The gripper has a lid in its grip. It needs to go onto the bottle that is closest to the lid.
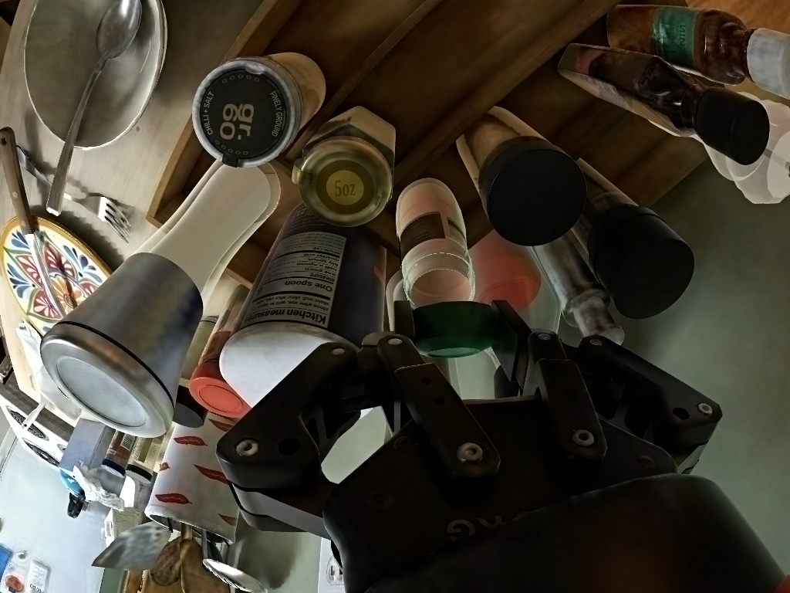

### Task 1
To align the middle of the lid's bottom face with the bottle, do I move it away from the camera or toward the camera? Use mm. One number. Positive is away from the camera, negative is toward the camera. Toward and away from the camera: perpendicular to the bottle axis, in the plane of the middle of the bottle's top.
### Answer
3.4

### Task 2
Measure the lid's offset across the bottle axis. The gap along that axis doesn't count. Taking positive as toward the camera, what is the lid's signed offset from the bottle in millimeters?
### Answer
+3.4 mm

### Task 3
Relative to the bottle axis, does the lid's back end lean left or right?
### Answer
Left

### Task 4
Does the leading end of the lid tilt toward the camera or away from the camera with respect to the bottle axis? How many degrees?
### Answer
Toward, 29.8 deg

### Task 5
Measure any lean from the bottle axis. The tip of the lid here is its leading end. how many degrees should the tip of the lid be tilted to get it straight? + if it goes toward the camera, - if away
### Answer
-29.8°

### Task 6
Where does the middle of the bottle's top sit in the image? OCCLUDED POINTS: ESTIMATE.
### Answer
[441, 294]

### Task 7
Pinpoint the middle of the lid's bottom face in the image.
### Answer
[450, 315]

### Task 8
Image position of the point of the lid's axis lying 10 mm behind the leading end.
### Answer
[451, 336]

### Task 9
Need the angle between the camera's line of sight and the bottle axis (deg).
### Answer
40.4 deg

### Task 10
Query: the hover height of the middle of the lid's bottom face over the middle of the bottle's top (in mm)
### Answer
19.3 mm
